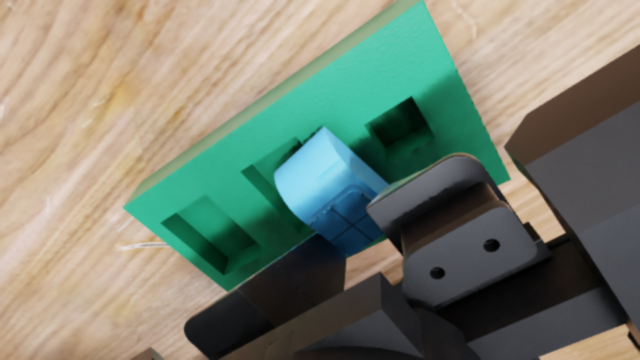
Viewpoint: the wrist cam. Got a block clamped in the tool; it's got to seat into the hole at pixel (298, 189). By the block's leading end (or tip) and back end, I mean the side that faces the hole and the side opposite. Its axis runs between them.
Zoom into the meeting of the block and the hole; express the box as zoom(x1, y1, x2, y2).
zoom(130, 0, 430, 300)
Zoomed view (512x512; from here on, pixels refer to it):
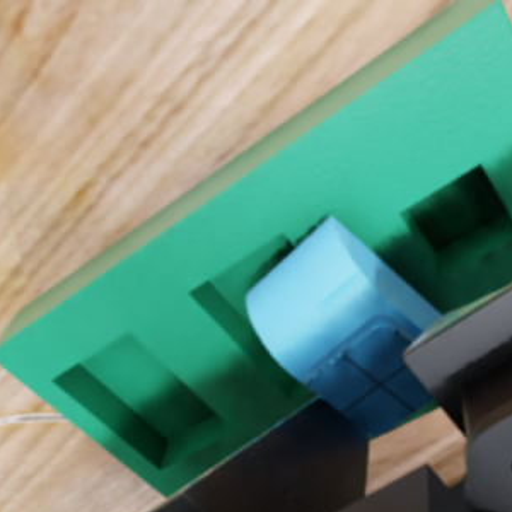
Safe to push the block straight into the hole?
No. Turn the block 11° clockwise, as seen from its back end. Move the block 18.1 mm left and 12.9 mm away from the camera. Then push it straight in.
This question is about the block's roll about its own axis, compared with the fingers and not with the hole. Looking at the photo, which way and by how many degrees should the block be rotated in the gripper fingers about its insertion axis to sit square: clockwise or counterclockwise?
clockwise, 6°
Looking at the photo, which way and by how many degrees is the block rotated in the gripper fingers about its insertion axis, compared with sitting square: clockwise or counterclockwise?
counterclockwise, 6°
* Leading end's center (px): (352, 310)
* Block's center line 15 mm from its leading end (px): (355, 344)
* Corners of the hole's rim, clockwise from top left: (187, 292), (282, 232), (381, 353), (291, 400)
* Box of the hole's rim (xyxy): [187, 232, 381, 400]
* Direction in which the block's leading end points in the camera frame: [-0.01, -0.55, 0.83]
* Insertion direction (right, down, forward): [0.01, -0.55, 0.83]
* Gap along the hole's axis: 11.3 mm
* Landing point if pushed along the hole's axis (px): (351, 288)
